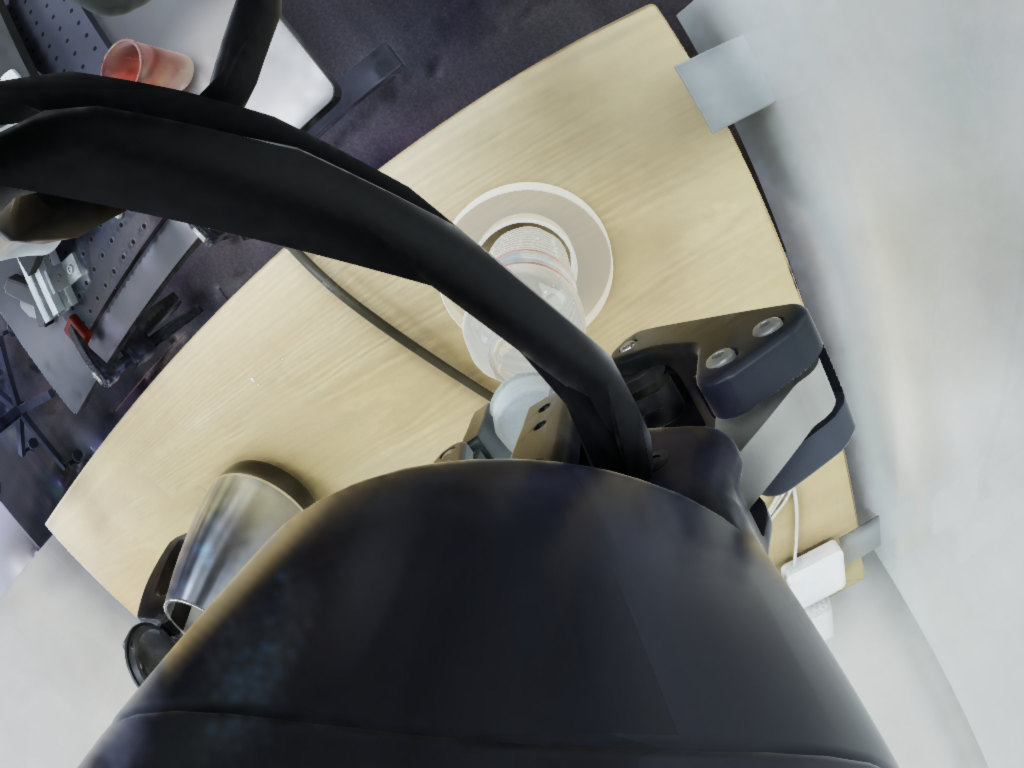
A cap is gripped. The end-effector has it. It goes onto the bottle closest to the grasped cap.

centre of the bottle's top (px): (521, 366)
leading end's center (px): (531, 408)
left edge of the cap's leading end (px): (489, 409)
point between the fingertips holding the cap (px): (533, 406)
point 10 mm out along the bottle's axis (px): (520, 376)
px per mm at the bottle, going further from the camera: 2.1
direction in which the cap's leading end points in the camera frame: [-0.08, -0.43, 0.90]
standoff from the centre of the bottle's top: 42.9 mm
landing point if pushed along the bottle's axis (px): (532, 358)
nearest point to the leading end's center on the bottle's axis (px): (518, 417)
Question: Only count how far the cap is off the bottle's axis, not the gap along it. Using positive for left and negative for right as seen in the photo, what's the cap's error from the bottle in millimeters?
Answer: -4.4 mm
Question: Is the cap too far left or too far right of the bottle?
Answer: right
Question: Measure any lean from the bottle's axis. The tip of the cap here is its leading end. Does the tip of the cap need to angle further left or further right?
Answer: Further right
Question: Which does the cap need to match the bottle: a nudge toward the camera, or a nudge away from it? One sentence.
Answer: It needs a nudge away from the camera.
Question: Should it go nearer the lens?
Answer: No
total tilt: 7°
